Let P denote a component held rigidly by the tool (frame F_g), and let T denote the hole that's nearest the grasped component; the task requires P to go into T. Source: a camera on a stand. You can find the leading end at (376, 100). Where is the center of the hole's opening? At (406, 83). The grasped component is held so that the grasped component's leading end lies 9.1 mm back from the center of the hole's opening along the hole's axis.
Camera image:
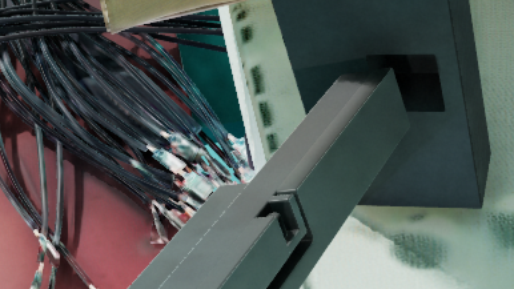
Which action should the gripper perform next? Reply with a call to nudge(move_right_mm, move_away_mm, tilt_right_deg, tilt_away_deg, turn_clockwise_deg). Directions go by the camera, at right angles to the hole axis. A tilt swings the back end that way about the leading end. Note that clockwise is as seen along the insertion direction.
nudge(5.1, 2.6, 12, 15, 12)
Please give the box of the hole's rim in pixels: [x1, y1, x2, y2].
[365, 54, 445, 111]
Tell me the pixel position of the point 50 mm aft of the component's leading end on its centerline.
(275, 231)
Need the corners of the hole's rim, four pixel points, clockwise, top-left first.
(365, 54), (435, 54), (445, 111), (378, 111)
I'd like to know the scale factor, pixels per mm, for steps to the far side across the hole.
3.4
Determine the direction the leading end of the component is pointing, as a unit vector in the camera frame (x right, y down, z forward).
[0.35, -0.49, 0.80]
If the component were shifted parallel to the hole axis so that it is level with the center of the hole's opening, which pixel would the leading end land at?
(384, 69)
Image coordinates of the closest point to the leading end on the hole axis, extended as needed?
(398, 114)
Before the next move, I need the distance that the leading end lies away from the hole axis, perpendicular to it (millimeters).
5.8 mm
